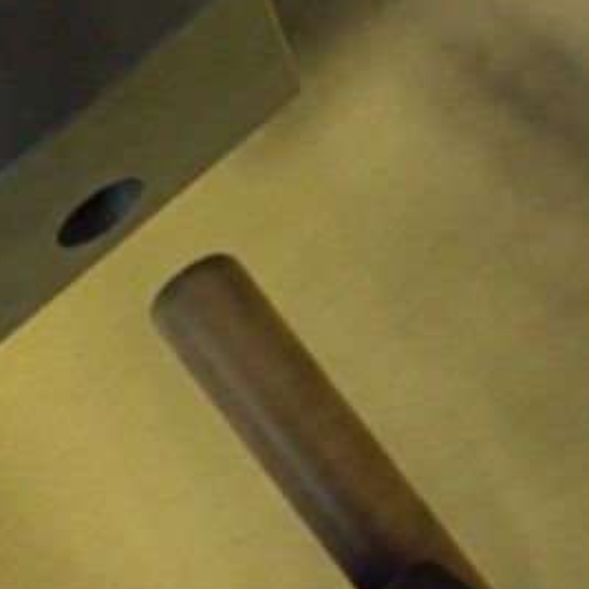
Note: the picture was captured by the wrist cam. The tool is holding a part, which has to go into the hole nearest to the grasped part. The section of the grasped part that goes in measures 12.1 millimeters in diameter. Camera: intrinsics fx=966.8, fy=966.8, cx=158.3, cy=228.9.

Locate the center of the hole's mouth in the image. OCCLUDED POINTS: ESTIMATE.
[100, 213]
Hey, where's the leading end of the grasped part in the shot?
[185, 279]
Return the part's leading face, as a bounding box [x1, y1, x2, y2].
[142, 245, 226, 312]
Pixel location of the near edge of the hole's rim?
[88, 198]
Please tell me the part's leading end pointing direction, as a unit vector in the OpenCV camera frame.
[-0.59, -0.75, 0.31]
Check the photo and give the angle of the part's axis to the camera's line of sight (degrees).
75 degrees
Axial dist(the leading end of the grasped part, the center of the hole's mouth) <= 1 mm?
no
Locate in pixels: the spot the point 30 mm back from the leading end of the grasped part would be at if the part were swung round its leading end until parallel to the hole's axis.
[360, 504]
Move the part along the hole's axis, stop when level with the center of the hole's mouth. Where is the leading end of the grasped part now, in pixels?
[109, 181]
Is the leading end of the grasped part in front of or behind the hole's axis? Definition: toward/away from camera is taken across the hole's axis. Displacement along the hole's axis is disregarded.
in front
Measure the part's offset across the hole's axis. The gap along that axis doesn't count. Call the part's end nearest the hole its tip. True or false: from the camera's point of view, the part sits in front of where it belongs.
True
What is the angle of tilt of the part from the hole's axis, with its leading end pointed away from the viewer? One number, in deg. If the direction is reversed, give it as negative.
0
